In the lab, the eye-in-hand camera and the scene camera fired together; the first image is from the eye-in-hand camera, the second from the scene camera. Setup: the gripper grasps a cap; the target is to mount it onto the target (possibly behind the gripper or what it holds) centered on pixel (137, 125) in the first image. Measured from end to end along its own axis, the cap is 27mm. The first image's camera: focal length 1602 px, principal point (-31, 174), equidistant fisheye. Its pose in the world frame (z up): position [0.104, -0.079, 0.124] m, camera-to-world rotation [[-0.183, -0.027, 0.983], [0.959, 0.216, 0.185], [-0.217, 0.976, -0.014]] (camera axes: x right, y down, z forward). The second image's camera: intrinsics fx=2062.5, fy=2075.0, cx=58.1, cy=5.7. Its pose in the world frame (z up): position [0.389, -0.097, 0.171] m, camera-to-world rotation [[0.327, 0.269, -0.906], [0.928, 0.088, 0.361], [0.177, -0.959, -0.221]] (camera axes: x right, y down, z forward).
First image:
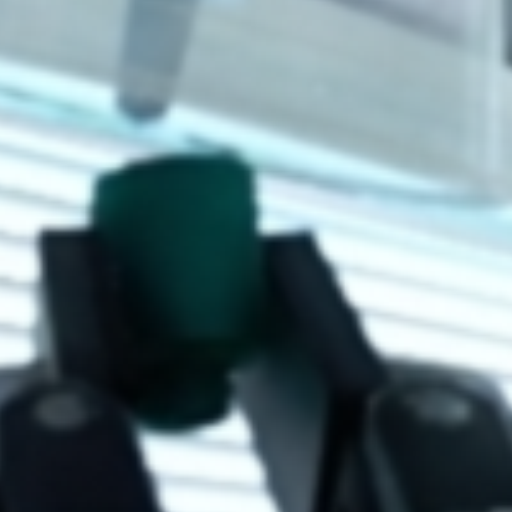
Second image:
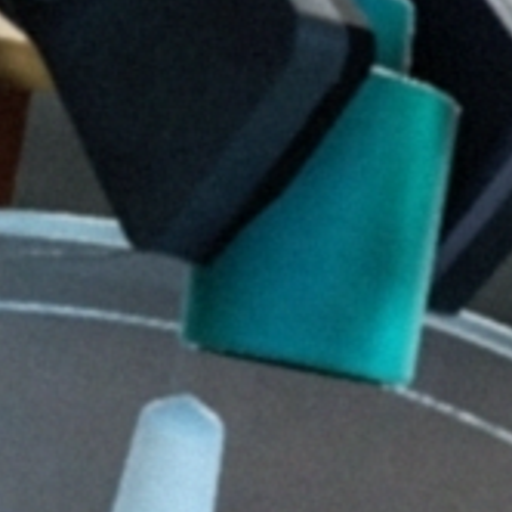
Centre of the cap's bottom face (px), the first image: (172, 177)
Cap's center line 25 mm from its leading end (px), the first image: (181, 405)
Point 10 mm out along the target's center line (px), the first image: (116, 218)
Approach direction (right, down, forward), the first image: [0.22, -0.98, 0.01]
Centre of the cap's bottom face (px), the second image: (292, 367)
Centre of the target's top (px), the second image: (186, 401)
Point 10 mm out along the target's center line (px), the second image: (213, 271)
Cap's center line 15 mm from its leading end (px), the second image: (323, 159)
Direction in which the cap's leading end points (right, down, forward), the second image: [-0.17, 0.97, -0.18]
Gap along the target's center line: 4 mm
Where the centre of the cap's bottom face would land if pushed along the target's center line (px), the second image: (280, 423)
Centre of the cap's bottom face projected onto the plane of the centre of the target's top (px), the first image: (180, 138)
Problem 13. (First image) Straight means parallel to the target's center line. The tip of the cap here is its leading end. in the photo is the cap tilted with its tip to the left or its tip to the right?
left
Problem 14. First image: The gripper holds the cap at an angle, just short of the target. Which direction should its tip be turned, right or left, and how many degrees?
Right, 14 degrees
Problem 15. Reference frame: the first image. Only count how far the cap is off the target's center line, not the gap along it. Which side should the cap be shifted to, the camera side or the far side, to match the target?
The camera side, 5 mm.
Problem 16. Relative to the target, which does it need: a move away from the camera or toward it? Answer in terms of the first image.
toward
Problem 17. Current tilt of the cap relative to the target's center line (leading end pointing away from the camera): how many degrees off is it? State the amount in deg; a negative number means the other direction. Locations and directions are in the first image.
19
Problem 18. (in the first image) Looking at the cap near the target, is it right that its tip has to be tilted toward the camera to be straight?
Yes
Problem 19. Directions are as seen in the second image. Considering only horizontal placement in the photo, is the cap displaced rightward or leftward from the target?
It's displaced rightward.
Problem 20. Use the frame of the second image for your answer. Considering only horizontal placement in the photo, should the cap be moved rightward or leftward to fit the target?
It should be moved leftward.
